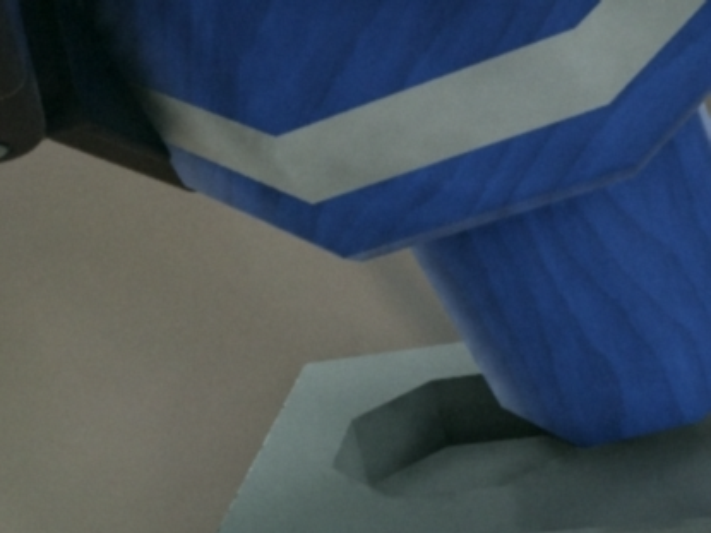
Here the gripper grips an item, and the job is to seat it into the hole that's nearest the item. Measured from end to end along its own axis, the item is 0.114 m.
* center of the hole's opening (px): (464, 428)
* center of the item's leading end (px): (628, 333)
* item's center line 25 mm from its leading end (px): (565, 198)
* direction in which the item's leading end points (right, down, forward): [0.49, 0.60, 0.63]
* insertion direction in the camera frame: [0.28, 0.89, 0.37]
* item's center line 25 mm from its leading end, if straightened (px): (595, 147)
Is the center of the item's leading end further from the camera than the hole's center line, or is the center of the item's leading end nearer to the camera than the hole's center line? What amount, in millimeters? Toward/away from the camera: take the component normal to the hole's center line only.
2.2 mm nearer
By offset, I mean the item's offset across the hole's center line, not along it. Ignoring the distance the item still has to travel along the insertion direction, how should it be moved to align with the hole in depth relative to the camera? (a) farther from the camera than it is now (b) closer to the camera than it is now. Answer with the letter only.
a
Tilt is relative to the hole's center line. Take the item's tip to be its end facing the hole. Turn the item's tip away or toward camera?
toward
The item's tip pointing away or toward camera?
away
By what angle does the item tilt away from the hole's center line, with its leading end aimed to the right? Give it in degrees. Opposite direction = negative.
11.2
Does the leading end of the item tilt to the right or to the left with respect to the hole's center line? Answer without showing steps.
right
